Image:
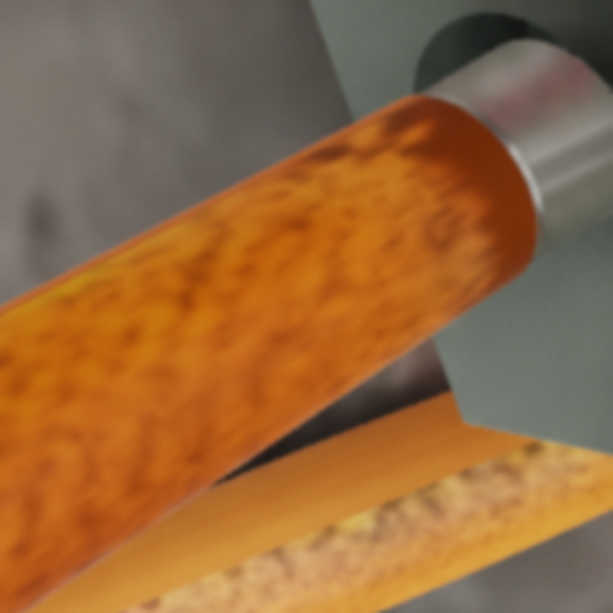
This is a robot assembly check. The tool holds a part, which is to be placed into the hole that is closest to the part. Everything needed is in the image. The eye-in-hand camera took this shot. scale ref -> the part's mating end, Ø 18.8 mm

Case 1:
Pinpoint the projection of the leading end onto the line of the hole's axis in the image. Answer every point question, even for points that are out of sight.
(463, 156)
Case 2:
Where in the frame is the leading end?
(568, 122)
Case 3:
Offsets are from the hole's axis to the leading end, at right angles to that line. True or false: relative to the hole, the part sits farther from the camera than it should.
False
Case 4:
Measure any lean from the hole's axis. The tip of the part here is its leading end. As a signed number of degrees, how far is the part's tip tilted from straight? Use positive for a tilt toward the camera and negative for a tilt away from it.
+6°
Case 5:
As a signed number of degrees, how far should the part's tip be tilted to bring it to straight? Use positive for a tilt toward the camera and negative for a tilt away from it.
-6°
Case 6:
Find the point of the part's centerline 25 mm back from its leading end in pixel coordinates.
(315, 272)
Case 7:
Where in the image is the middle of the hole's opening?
(508, 129)
